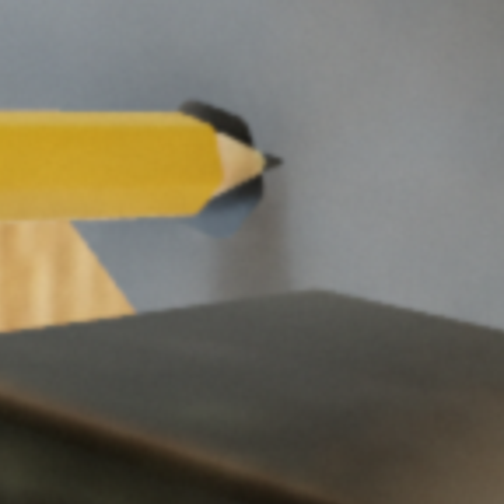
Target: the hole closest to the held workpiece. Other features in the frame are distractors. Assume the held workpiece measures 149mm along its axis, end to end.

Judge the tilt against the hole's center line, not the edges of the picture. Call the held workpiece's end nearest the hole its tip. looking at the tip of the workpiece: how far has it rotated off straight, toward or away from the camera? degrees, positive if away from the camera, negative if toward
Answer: -2°

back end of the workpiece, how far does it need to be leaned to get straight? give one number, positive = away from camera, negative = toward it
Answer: -2°

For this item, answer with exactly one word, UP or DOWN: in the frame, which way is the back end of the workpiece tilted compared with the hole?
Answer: UP

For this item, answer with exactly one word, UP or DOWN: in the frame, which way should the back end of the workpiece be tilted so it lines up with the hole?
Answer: DOWN

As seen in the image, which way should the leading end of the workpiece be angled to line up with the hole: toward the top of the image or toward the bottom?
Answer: top

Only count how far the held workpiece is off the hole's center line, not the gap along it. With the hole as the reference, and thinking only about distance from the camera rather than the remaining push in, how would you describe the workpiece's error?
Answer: Closer to the camera than the target

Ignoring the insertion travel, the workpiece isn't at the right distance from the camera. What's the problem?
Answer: It's too close to the camera.

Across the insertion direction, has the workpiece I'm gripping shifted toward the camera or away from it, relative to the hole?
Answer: It has shifted toward the camera.
